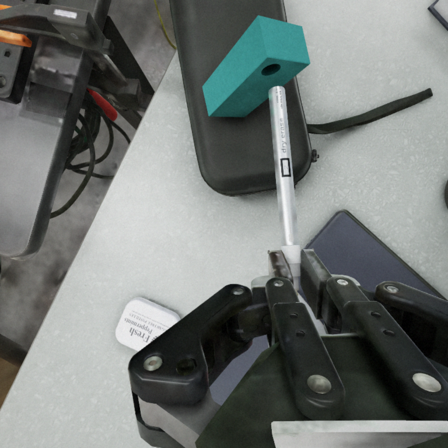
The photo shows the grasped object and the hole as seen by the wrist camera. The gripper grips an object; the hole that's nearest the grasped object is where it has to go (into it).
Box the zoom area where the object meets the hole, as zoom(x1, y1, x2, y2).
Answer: zoom(210, 40, 320, 150)
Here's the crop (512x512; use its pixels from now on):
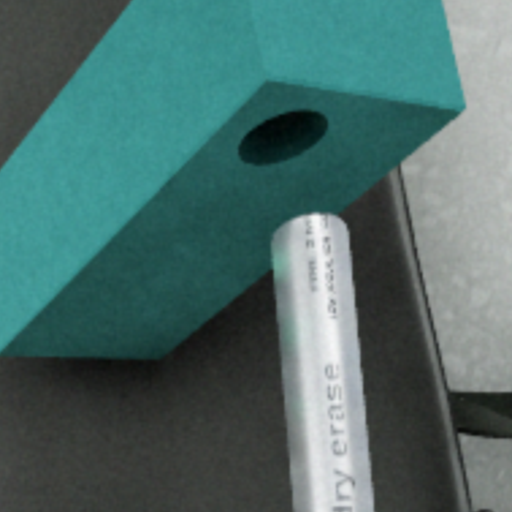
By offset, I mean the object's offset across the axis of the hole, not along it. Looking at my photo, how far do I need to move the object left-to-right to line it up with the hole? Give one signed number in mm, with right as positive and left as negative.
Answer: -0.7 mm
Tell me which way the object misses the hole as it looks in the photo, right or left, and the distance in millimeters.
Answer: Right, 0.7 millimeters
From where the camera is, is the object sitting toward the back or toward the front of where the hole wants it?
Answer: back
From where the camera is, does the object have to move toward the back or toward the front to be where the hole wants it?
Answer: front
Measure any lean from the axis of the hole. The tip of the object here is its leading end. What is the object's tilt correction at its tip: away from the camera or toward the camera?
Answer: The tip needs 8° toward the camera.
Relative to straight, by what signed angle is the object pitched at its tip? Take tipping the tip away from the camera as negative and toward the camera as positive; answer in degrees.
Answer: -8°
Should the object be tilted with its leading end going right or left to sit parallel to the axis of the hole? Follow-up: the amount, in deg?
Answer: left, 7°
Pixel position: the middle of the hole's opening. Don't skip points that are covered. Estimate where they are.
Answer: (282, 138)
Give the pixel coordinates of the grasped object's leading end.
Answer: (308, 232)
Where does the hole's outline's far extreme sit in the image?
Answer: (287, 160)
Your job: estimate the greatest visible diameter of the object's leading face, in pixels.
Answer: 78 px
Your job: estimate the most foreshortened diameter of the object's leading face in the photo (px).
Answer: 43 px
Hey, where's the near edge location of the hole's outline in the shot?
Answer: (277, 115)
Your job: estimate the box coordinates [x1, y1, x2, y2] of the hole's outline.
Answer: [237, 109, 328, 165]
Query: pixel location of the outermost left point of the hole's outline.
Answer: (238, 154)
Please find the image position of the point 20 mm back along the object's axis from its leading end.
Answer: (321, 371)
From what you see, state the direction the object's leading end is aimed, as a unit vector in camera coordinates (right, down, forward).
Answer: [-0.06, -0.99, 0.12]
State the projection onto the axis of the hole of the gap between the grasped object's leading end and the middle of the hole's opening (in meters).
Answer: 0.0121 m
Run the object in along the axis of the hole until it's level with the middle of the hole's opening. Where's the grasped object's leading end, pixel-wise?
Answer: (289, 146)
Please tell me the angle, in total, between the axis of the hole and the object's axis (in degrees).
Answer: 11°
